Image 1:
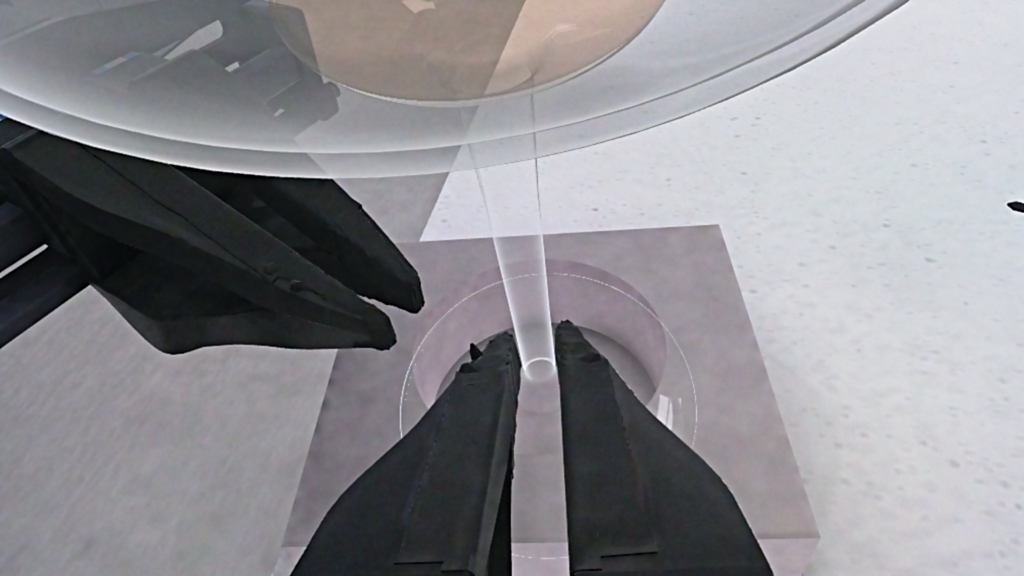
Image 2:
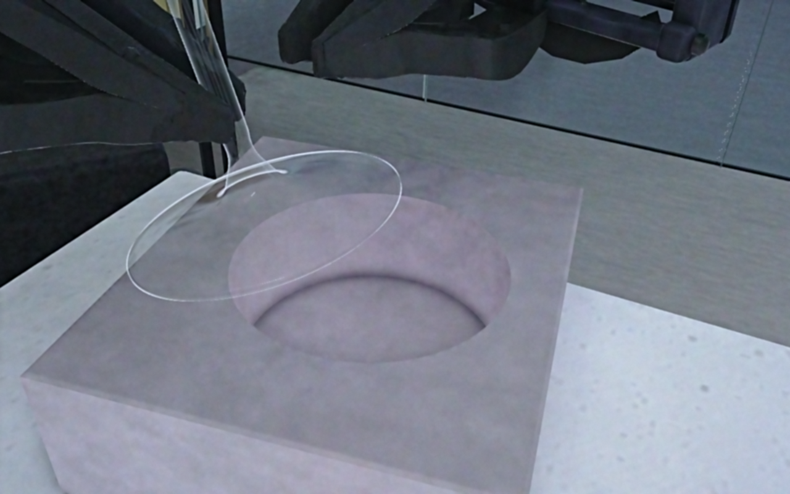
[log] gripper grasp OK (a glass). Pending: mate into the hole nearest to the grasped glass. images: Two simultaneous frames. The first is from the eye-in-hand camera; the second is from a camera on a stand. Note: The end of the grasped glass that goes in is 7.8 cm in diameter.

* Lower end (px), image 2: (266, 221)
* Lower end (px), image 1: (545, 402)
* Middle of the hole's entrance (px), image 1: (537, 343)

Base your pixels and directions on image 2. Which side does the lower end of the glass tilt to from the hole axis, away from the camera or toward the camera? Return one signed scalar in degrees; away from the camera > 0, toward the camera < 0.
-6

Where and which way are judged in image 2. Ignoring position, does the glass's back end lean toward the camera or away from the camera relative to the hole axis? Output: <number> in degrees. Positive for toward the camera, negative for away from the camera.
-6

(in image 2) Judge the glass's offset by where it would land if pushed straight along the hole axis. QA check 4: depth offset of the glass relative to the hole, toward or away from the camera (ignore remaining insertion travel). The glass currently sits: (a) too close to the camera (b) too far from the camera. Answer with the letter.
b

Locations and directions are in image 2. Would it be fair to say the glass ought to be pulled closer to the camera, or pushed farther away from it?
pulled
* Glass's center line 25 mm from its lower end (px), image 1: (540, 365)
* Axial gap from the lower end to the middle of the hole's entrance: 10.2 mm
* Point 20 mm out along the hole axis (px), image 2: (371, 204)
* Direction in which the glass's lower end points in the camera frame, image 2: [0.24, 0.83, 0.50]
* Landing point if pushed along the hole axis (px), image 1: (547, 424)
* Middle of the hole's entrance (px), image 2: (370, 265)
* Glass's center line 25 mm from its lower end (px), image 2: (235, 139)
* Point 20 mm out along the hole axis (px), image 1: (532, 298)
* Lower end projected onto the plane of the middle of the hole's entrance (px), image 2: (269, 250)

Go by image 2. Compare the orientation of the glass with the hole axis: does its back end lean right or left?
Left
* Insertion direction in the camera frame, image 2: [-0.03, 0.82, 0.57]
